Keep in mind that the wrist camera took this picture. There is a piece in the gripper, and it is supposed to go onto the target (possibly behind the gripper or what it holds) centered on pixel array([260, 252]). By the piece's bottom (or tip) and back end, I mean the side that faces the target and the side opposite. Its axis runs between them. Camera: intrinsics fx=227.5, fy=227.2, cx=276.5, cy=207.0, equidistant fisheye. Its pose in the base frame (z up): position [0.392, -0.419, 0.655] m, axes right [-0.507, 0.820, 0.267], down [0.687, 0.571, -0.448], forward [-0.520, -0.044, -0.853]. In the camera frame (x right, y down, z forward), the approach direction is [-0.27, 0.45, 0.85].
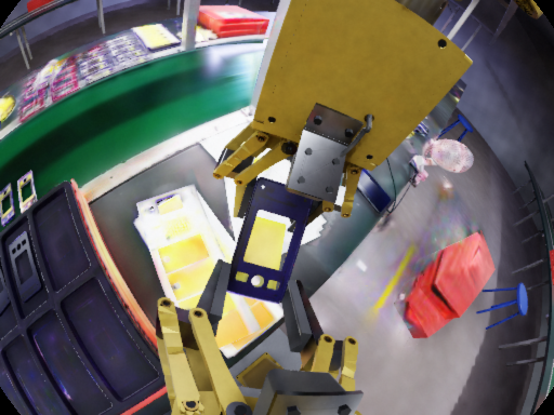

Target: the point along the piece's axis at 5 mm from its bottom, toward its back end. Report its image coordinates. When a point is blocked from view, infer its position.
(269, 242)
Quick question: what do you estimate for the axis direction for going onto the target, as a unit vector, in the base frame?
[0.00, 0.00, -1.00]
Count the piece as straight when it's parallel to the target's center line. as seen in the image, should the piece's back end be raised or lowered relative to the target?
it should be raised.
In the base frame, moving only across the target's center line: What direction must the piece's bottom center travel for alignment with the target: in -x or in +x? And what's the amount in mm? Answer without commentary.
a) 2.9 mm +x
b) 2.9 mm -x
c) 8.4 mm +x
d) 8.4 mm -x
b
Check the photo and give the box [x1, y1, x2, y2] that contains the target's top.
[230, 213, 286, 294]
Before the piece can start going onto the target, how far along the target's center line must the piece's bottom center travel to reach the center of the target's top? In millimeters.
Unclear at this size: roughly 31 to 56 mm. A closer look would help.
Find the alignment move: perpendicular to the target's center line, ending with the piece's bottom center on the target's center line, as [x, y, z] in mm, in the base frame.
[-2.9, -0.1, 0.0]
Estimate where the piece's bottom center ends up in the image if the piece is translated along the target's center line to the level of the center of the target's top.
(259, 254)
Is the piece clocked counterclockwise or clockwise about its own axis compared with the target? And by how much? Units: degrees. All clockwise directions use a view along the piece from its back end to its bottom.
clockwise, 2°
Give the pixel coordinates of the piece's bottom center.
(268, 242)
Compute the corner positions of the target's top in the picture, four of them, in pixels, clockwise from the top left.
(247, 213), (286, 224), (275, 294), (230, 284)
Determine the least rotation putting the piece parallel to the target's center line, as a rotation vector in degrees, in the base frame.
[10, -24, 0]
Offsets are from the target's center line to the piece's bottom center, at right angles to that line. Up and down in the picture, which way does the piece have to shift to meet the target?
Up
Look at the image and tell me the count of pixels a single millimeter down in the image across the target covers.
0.9
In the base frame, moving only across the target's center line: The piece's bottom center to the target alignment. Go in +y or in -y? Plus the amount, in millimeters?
-y, 0.1 mm
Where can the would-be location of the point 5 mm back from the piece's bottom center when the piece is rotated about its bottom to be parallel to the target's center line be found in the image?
(270, 240)
